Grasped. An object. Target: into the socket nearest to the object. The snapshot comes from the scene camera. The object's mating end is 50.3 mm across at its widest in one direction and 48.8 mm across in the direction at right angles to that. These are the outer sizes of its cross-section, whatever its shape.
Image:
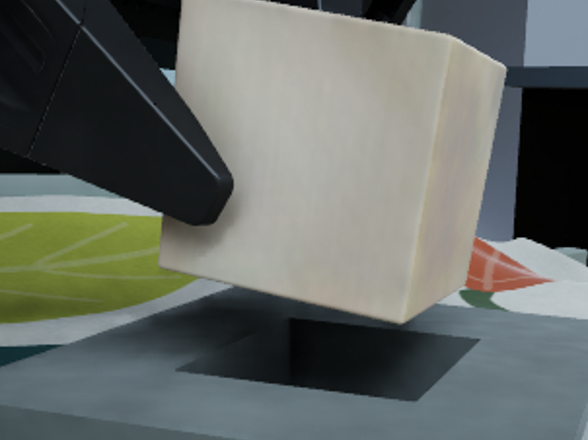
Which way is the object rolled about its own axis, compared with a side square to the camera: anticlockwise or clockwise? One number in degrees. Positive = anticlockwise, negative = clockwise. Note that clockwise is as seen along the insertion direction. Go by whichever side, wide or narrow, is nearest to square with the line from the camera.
-20
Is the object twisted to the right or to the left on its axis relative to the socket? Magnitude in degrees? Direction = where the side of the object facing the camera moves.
1° right
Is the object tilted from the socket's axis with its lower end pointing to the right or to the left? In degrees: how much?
7° left
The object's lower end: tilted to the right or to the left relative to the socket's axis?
Left
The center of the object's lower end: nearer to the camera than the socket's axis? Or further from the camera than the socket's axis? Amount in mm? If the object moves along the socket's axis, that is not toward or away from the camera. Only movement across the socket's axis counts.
0.5 mm nearer
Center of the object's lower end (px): [328, 278]
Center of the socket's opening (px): [342, 353]
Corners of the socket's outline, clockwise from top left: [172, 370], [286, 317], [481, 339], [419, 402]
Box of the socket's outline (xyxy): [172, 317, 481, 402]
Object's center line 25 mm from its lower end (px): [344, 160]
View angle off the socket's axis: 74°
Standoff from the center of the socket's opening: 16.7 mm
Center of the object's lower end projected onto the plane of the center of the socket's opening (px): [328, 353]
